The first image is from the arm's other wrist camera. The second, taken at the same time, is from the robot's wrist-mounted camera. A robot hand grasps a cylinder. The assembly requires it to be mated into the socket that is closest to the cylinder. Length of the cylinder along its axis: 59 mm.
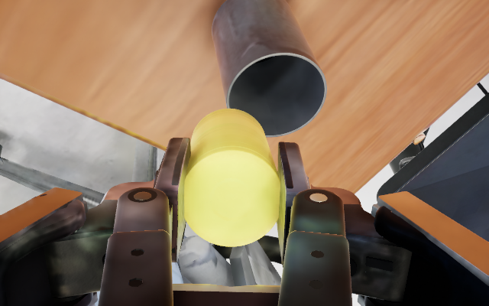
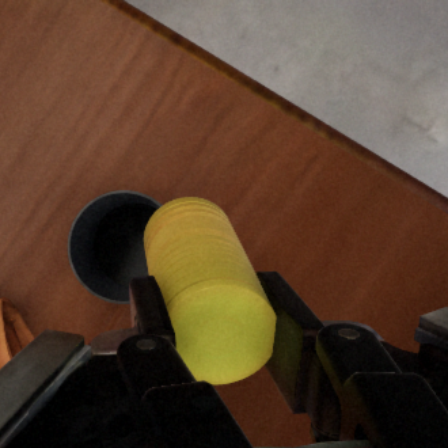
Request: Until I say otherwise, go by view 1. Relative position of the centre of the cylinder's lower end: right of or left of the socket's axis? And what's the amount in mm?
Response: Left, 24.2 mm

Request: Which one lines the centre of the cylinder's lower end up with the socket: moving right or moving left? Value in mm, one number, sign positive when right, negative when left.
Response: 24.2

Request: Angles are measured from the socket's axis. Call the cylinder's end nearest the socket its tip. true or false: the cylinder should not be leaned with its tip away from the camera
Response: true

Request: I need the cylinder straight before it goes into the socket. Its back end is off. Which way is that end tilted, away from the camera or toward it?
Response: Toward the camera.
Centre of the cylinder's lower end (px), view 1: (228, 145)
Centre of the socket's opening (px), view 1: (277, 97)
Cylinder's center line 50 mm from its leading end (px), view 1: (231, 188)
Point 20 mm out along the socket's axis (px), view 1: (287, 126)
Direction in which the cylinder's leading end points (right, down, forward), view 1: [-0.04, -0.28, 0.96]
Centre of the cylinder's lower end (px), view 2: (187, 237)
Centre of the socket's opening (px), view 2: (123, 247)
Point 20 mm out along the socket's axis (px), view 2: (117, 248)
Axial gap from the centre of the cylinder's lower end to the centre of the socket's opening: 25.7 mm
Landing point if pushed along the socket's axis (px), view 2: (186, 237)
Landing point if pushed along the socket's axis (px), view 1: (220, 106)

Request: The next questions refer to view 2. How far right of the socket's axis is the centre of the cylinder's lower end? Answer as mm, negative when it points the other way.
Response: 24.2
